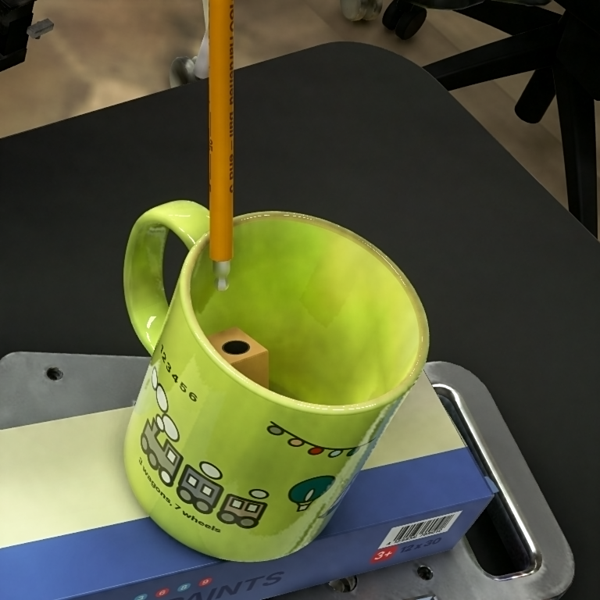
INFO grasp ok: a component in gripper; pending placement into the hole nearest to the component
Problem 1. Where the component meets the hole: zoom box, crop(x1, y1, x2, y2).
crop(110, 200, 320, 410)
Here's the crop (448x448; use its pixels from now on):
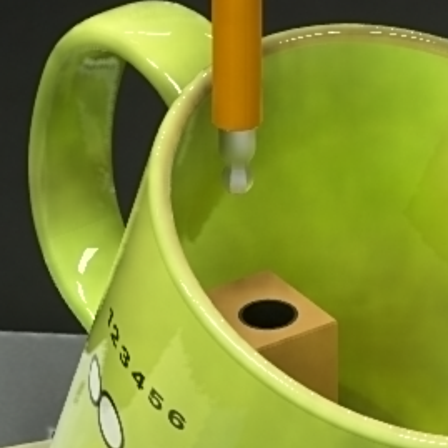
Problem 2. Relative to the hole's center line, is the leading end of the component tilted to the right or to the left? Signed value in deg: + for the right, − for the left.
-1
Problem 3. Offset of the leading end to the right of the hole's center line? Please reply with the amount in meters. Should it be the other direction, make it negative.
-0.004
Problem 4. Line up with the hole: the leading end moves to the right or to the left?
Right
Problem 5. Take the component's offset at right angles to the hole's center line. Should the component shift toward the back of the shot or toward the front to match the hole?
Toward the front
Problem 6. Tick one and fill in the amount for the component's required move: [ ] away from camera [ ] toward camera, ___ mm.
Toward camera, 3 mm
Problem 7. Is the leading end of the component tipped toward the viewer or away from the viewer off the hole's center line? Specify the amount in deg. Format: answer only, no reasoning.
Toward, 6°
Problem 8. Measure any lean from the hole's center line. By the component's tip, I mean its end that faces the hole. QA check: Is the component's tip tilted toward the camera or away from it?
The tip is tilted 6° toward the camera.
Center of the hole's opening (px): (268, 314)
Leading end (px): (237, 190)
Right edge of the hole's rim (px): (294, 313)
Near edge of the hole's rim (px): (268, 328)
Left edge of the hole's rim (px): (241, 315)
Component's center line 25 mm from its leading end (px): (236, 39)
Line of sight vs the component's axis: 68°
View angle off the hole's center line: 59°
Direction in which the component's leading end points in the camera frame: [-0.02, 0.92, 0.39]
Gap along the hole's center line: 0.021 m
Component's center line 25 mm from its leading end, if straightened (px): (233, 46)
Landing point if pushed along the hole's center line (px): (240, 306)
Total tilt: 6°
